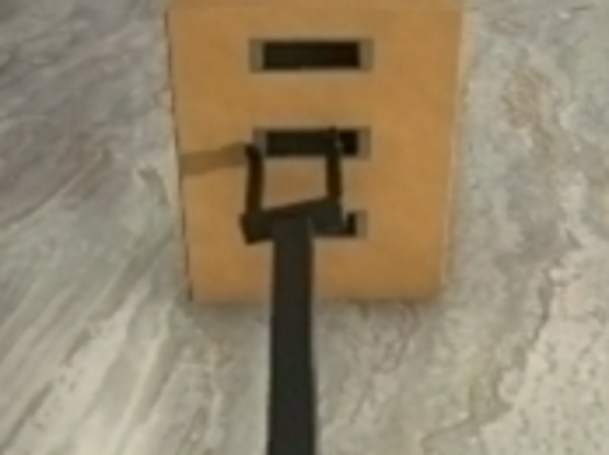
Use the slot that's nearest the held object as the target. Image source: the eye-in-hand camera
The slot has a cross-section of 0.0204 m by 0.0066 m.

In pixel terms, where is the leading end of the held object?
(292, 145)
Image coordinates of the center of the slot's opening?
(311, 143)
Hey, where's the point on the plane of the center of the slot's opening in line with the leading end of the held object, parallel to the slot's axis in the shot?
(292, 144)
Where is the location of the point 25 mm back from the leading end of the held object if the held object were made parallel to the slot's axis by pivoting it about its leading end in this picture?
(292, 202)
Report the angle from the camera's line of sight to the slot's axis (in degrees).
26.9 degrees
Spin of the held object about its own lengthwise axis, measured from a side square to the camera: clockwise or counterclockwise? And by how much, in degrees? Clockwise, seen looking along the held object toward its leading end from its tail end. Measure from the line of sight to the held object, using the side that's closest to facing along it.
counterclockwise, 13.0 degrees
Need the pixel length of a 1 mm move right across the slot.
4.7
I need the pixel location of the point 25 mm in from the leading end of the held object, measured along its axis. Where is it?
(292, 201)
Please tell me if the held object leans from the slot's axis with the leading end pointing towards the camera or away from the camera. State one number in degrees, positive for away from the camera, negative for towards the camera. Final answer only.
0.7
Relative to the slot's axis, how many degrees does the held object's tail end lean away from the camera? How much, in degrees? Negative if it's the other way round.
-0.7
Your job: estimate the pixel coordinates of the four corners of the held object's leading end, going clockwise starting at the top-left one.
(244, 142), (335, 124), (340, 147), (251, 165)
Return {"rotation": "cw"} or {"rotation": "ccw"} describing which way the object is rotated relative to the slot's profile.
{"rotation": "ccw"}
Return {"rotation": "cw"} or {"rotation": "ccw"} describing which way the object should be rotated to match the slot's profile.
{"rotation": "cw"}
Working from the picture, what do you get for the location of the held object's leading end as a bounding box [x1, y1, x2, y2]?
[244, 124, 340, 165]
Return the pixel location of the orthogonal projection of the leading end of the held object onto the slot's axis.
(311, 144)
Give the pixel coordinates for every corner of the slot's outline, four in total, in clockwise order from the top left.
(263, 130), (359, 129), (359, 156), (264, 157)
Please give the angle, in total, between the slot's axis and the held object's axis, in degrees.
0.7 degrees
